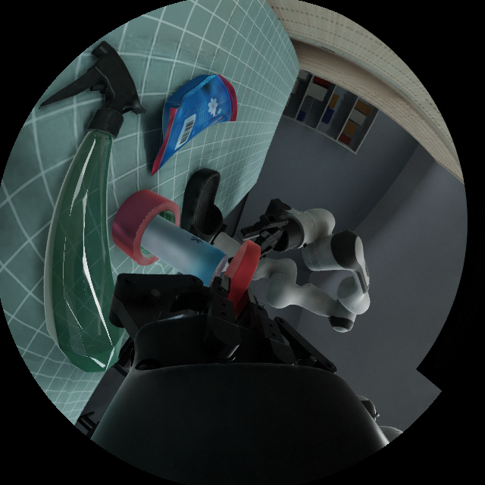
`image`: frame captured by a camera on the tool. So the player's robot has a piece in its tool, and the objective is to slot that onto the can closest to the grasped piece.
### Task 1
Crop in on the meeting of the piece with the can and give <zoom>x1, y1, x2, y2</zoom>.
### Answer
<zoom>160, 210, 270, 320</zoom>
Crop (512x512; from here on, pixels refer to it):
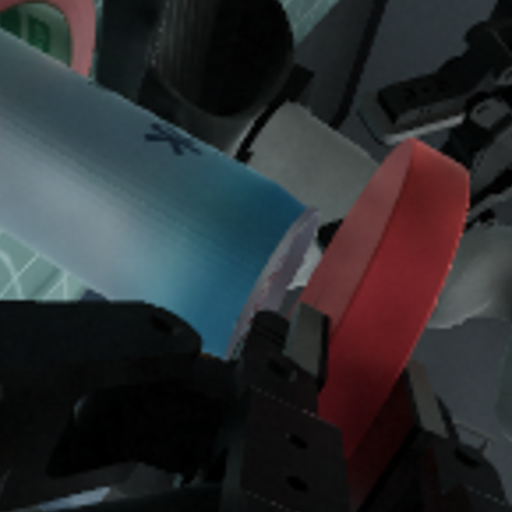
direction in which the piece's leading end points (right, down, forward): [-0.87, -0.49, -0.10]

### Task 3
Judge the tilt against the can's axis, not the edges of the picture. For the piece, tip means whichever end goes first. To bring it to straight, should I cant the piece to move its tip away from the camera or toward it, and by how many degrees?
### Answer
Tip away from the camera, 10°

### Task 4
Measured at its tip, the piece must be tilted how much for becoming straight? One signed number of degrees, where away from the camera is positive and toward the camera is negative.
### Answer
+10°
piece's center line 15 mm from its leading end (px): [366, 338]
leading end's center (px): [312, 310]
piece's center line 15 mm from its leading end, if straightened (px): [366, 339]
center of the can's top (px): [277, 290]
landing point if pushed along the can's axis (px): [267, 285]
